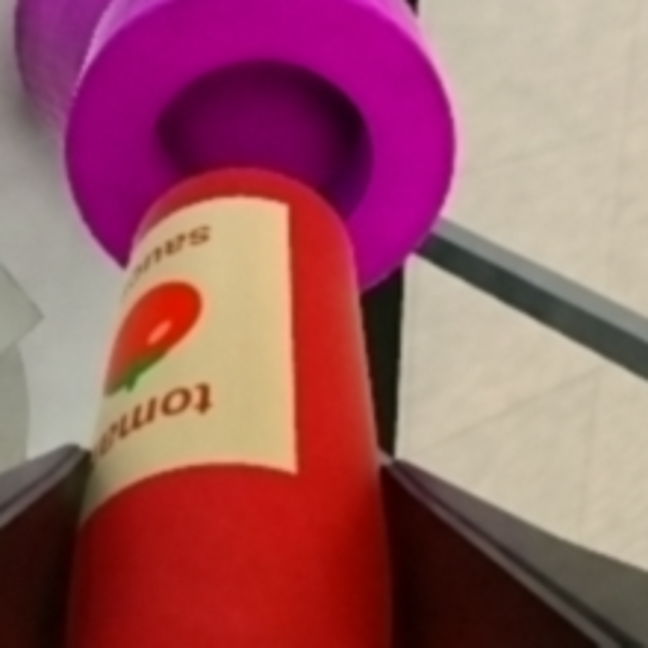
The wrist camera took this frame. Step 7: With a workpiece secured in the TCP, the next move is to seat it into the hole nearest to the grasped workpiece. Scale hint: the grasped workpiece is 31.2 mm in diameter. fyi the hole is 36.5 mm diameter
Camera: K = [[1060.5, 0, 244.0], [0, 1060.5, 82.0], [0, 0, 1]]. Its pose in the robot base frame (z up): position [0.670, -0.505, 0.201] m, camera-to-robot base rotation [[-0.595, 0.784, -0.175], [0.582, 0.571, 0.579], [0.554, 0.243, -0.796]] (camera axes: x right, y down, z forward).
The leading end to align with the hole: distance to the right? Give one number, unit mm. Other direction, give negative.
2.8
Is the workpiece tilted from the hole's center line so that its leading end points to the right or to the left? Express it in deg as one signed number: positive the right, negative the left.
1
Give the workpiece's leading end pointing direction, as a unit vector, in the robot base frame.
[-0.51, 0.29, -0.81]
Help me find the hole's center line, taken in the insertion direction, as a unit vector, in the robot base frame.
[-0.50, 0.27, -0.82]
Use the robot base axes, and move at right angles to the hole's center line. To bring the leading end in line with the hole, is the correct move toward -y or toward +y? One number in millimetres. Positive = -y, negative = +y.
-0.5
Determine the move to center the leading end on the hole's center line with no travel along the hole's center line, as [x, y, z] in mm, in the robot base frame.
[-2.6, 0.5, 1.7]
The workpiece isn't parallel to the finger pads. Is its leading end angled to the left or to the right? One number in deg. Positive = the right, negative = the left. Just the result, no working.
0
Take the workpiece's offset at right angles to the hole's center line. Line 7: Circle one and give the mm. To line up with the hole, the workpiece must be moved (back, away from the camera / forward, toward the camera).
Forward, toward the camera, 1.5 mm
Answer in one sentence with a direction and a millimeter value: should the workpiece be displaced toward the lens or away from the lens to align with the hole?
It should be displaced 1.5 mm toward the lens.
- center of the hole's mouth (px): (260, 162)
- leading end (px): (242, 258)
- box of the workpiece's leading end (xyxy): [133, 164, 351, 345]
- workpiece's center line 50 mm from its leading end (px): (231, 551)
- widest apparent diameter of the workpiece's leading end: 219 px
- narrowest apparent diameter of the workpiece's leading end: 181 px
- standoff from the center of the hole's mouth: 24.5 mm
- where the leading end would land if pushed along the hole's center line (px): (242, 170)
